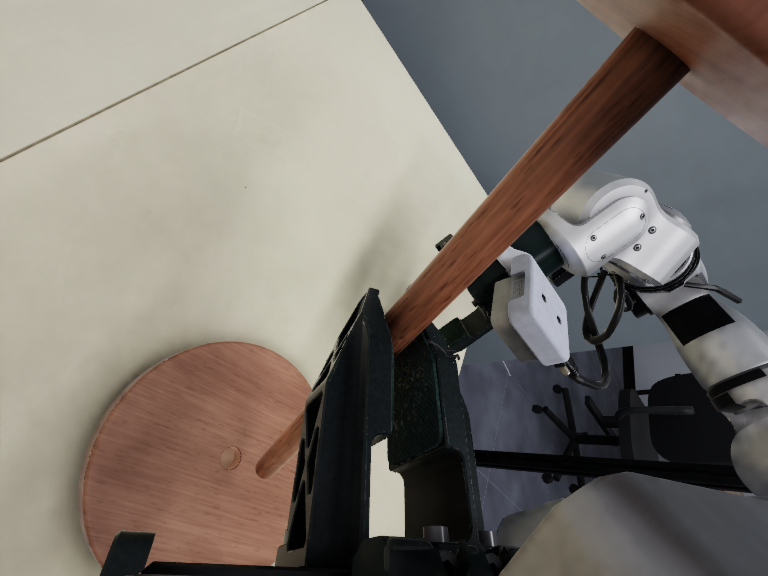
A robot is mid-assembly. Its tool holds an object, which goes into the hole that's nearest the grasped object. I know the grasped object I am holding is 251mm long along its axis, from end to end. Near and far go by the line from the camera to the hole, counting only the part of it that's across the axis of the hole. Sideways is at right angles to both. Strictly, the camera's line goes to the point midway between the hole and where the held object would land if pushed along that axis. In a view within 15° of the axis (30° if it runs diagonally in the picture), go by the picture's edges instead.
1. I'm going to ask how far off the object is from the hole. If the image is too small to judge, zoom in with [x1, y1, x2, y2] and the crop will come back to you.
[200, 400, 320, 520]
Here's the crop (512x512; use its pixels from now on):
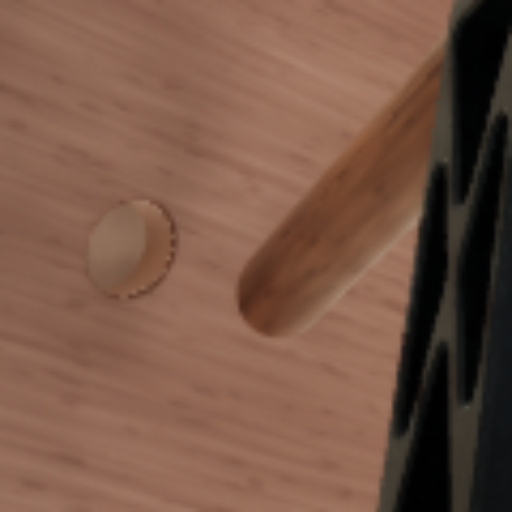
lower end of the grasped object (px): (280, 291)
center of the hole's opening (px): (133, 248)
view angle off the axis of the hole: 25 degrees
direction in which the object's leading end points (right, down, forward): [-0.48, 0.60, 0.64]
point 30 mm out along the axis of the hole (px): (230, 264)
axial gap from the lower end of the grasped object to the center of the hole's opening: 33 mm
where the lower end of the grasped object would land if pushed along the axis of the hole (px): (170, 271)
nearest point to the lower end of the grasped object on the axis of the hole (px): (241, 265)
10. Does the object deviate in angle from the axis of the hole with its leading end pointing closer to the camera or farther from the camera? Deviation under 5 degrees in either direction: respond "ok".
farther
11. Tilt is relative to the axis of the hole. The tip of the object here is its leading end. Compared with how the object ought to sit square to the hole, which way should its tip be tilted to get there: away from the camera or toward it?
Toward it
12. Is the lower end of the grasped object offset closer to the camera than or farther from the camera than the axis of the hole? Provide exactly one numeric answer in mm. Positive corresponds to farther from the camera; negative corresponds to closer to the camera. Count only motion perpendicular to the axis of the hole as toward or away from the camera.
7
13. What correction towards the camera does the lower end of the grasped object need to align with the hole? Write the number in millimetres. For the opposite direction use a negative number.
7
